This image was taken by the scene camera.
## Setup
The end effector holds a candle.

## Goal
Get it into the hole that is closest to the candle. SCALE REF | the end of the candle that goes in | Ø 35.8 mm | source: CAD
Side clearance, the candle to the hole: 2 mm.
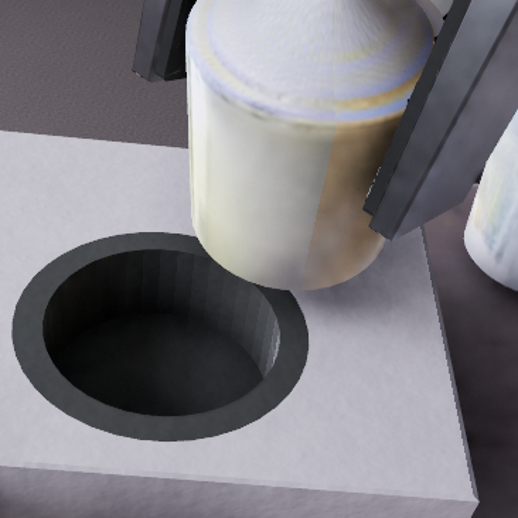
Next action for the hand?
Swing the candle's upper end 2° right and 9° away from the camera, pivoting on its lower end. Move the candle 19 mm left and 20 mm toward the camera. Then guide it straight in.

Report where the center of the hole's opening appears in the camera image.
[162, 325]

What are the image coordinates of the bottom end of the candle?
[288, 221]

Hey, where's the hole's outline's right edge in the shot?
[279, 341]

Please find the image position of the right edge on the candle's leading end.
[383, 232]

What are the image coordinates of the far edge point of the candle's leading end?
[294, 156]

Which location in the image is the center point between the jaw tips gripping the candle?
[299, 130]

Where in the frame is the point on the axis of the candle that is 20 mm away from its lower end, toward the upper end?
[302, 132]

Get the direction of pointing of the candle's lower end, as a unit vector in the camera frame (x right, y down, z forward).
[-0.04, 0.53, 0.85]

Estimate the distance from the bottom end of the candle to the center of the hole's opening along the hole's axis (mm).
10 mm

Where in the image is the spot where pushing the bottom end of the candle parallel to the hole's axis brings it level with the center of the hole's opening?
[280, 263]

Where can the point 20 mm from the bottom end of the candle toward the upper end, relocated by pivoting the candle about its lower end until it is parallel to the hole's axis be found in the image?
[308, 120]
